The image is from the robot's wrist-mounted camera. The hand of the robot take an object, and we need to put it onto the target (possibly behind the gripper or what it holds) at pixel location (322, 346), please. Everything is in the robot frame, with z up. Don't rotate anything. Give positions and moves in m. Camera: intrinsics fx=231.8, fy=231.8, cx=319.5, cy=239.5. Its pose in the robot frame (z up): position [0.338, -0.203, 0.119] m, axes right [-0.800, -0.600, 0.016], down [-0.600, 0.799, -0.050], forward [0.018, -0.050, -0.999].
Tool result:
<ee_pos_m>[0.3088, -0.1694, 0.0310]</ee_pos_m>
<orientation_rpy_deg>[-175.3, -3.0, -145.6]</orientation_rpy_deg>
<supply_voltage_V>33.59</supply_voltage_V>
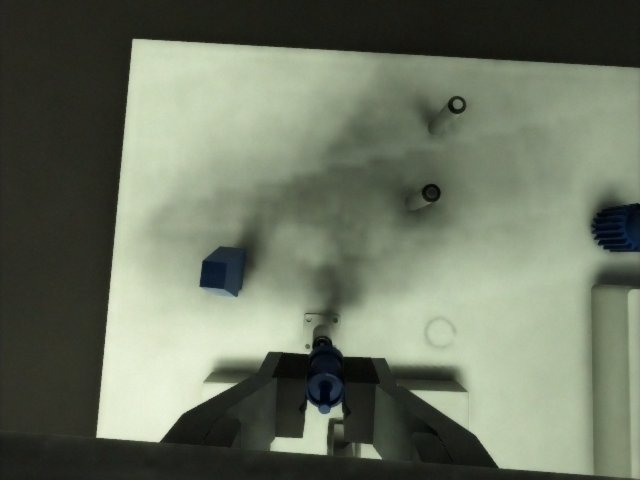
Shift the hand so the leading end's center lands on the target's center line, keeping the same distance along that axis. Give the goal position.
[0.3129, -0.1726, 0.0310]
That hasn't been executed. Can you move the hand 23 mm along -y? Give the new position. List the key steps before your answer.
Now at [0.3088, -0.1694, 0.0310]
Move by [0.0000, -0.0230, 0.0000]
x: 0.3088 + 0.0000 = 0.3088
y: -0.1694 - 0.0230 = -0.1924
z: 0.0310 + 0.0000 = 0.0310
So: [0.3088, -0.1924, 0.0310]
